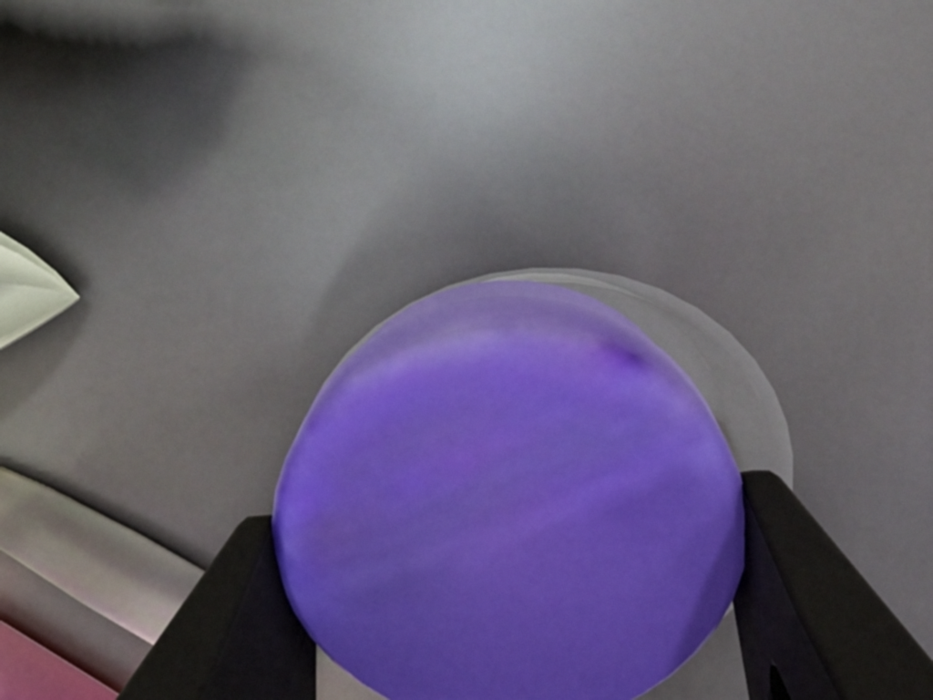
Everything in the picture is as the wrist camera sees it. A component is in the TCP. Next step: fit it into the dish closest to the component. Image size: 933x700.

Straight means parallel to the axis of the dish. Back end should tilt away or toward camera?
away
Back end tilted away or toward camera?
toward
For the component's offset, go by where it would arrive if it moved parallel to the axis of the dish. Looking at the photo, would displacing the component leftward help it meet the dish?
No
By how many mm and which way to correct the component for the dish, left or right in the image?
3 mm right
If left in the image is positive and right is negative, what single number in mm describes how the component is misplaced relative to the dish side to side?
+3 mm
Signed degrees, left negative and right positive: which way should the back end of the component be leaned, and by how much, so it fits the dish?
+2°
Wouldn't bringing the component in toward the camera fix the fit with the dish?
No
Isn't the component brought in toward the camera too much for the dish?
Yes
